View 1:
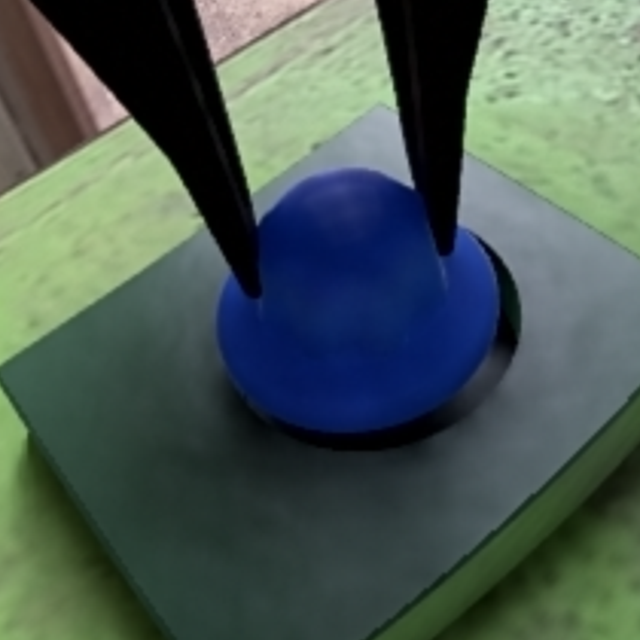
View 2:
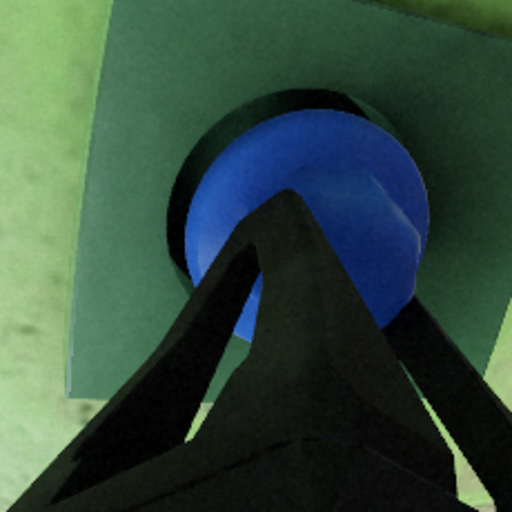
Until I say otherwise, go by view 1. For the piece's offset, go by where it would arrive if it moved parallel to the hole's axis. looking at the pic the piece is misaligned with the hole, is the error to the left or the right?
to the left

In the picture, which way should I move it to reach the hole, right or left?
right
